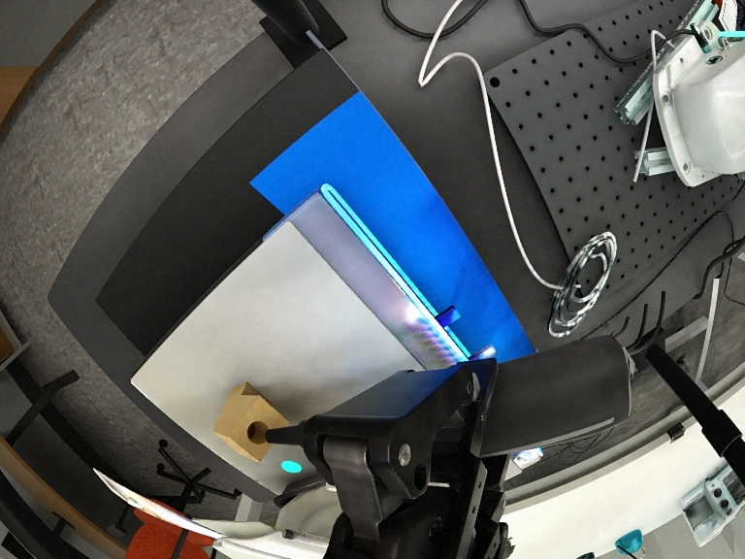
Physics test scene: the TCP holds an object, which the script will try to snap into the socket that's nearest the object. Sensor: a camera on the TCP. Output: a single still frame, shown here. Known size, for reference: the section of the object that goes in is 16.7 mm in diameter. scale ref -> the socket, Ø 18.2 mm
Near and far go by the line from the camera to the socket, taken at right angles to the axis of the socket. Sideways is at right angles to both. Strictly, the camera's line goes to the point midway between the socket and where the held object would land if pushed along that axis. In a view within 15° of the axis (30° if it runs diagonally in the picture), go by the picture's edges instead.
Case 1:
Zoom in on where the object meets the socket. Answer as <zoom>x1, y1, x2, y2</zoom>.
<zoom>220, 380, 320, 480</zoom>
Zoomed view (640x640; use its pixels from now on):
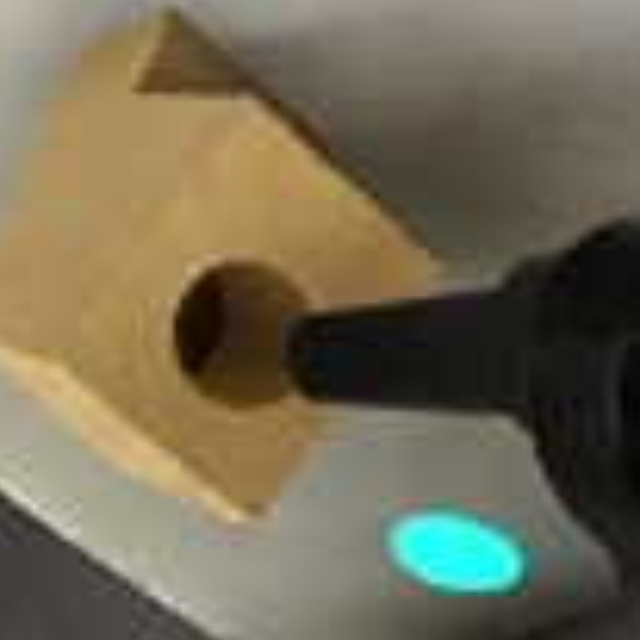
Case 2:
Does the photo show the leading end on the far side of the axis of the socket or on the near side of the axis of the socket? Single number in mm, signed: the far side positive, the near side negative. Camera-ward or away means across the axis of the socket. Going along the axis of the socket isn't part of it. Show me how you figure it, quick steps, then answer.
Leading end at [318, 358], socket at [245, 335]
Gap along the axis ≈ 28.7 mm
Pushed straight in, it lands at [213, 332]
Its miss has a component of 31.1 px to the near side
Scale that way ≈ 7.9 px/mm
Offset = 31.1 / 7.9 = 3.9 mm
Answer: -3.9
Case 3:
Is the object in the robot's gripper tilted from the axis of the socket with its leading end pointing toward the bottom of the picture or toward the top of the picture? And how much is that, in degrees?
Down, 11°
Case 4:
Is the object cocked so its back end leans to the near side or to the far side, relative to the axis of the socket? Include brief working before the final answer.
If it were straight, the object would be seen about 26° from end-on
It's seen about 50° from end-on
Its back end leans 50 - 26 = 24° to the far side, so its leading end points to the near side
Answer: Far side
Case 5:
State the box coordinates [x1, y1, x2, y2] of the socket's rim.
[173, 260, 314, 410]
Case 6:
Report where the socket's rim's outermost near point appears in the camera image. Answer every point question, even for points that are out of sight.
[174, 317]
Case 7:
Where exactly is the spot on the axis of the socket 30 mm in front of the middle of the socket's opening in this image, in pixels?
[358, 362]
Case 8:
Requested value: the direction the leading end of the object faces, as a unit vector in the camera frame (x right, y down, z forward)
[-0.91, 0.26, 0.32]
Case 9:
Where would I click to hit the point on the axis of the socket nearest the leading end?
[352, 360]
